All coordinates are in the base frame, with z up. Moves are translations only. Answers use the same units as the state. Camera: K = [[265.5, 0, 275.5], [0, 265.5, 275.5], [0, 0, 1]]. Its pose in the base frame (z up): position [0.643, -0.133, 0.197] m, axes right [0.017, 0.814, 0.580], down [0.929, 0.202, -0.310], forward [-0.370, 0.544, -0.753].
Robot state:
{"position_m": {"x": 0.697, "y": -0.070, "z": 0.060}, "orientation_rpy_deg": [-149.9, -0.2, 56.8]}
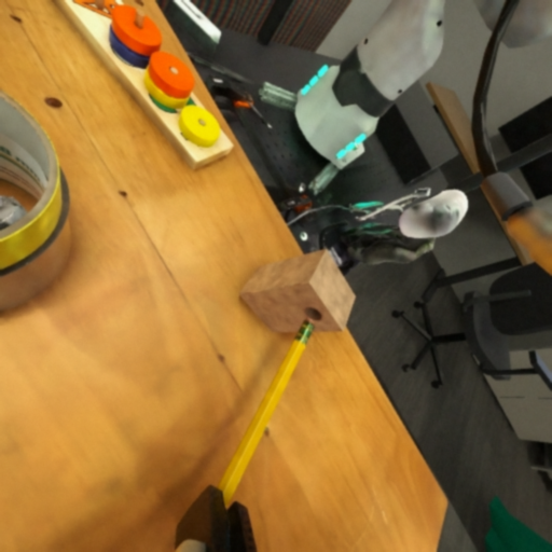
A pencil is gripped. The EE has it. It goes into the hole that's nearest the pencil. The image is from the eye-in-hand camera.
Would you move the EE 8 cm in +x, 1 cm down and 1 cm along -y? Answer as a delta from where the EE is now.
{"x": 0.080, "y": -0.010, "z": -0.010}
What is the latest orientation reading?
[-149.9, -0.2, 56.8]
